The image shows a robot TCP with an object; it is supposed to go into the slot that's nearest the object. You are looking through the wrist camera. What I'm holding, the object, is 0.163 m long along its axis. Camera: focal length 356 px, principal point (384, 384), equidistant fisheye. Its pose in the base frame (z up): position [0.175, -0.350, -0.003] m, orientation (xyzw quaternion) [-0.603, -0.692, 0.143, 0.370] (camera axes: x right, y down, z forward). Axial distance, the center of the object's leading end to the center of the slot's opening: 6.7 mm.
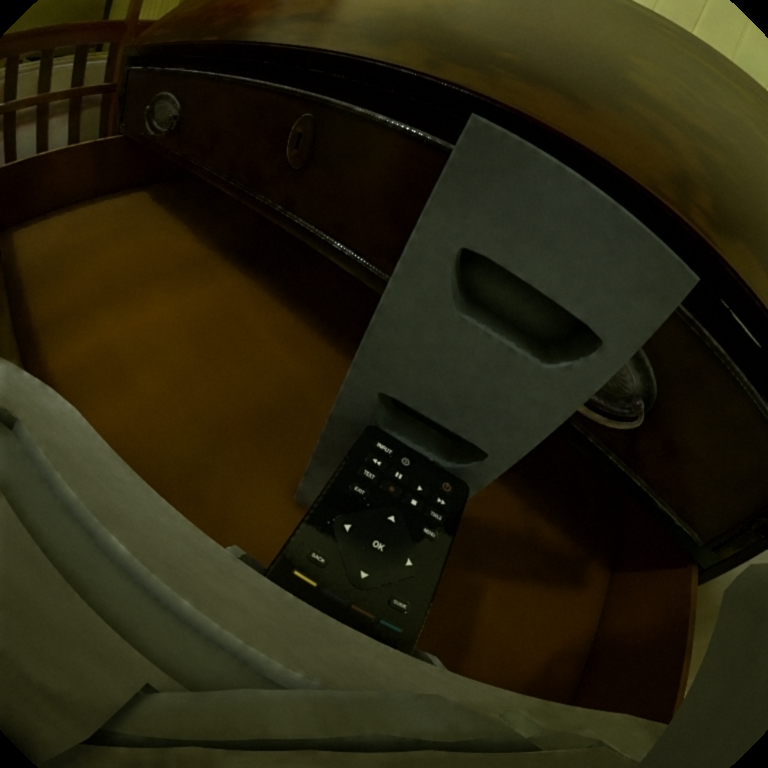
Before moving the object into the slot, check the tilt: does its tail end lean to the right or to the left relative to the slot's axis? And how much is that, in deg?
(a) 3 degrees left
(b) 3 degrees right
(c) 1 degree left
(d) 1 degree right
a

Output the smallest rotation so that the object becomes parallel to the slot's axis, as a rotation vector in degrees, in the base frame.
[1, 3, 3]

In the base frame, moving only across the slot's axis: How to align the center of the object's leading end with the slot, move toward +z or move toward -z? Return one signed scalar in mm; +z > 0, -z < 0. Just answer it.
13.5

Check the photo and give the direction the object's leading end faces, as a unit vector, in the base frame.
[-0.90, 0.43, -0.06]

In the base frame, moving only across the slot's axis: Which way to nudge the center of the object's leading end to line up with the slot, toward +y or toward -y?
-y

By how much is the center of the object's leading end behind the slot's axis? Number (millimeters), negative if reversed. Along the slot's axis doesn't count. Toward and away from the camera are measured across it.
13.6

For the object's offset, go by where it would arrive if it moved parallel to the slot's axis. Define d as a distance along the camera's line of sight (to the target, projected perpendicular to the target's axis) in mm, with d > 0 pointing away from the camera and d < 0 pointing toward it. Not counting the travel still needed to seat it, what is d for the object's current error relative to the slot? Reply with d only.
13.6

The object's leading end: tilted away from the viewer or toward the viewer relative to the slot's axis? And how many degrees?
4 degrees away

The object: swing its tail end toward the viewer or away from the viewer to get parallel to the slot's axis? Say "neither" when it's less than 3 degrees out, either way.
away

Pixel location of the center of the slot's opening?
(425, 436)

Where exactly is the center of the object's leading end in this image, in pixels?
(412, 464)

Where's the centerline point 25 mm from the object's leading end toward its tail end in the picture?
(393, 504)

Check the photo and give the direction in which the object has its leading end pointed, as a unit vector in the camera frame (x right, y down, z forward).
[0.38, -0.52, 0.77]

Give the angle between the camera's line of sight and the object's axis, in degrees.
49

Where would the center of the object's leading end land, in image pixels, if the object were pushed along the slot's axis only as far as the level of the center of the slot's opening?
(416, 454)
